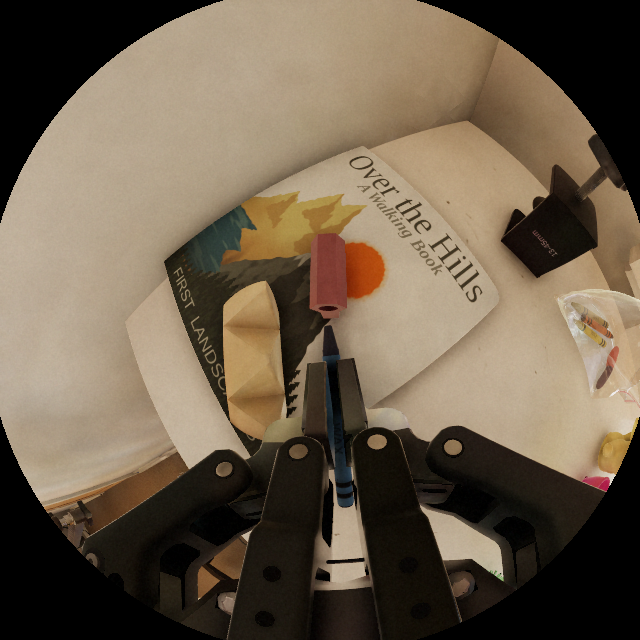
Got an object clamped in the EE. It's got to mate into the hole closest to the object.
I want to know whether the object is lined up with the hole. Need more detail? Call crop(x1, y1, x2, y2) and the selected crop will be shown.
crop(280, 280, 390, 390)
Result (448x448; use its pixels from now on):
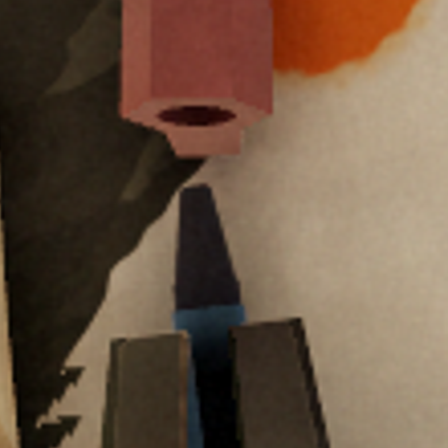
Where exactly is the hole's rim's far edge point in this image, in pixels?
x=196, y=126
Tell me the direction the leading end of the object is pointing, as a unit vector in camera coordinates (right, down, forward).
[-0.10, -0.98, 0.19]
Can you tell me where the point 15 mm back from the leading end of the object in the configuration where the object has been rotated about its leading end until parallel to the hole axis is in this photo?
x=194, y=328
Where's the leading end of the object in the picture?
x=194, y=186
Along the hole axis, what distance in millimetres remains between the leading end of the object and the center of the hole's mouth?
8.1 mm
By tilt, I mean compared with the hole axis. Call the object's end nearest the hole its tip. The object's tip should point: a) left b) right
b
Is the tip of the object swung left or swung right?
It's swung left.
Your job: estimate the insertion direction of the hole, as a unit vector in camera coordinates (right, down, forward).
[0.01, -0.98, 0.20]
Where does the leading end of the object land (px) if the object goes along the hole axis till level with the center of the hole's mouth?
x=195, y=112
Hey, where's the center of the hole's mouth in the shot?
x=196, y=116
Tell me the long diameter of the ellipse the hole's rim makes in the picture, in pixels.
79
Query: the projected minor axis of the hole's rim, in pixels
20
